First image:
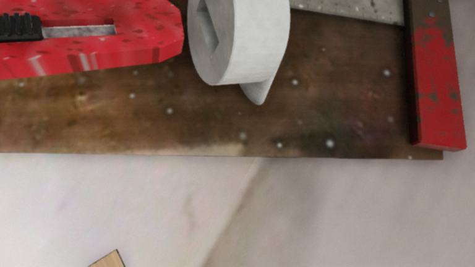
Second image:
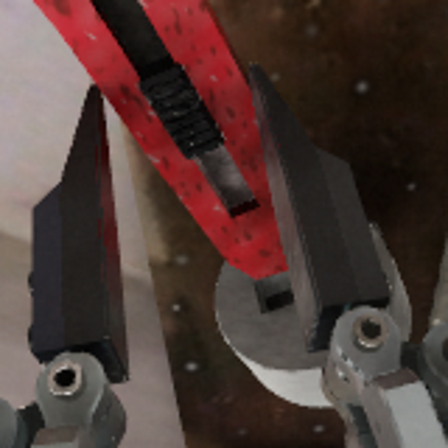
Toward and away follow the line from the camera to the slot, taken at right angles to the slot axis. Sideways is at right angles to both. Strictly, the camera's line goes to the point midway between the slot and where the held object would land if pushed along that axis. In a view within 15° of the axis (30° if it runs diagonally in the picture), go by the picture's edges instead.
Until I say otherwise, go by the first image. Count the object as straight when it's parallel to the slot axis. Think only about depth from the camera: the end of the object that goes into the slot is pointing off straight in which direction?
Toward the camera
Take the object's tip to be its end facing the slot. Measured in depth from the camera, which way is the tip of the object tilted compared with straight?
Toward the camera
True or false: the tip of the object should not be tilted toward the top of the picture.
True
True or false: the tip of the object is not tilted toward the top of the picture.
False
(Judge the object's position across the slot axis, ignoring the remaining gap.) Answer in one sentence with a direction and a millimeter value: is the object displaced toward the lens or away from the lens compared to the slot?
It is displaced 1.7 mm away from the lens.
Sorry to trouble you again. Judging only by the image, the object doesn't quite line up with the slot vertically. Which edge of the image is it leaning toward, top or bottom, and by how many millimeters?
Bottom, 0.8 mm
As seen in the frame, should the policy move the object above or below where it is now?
Above
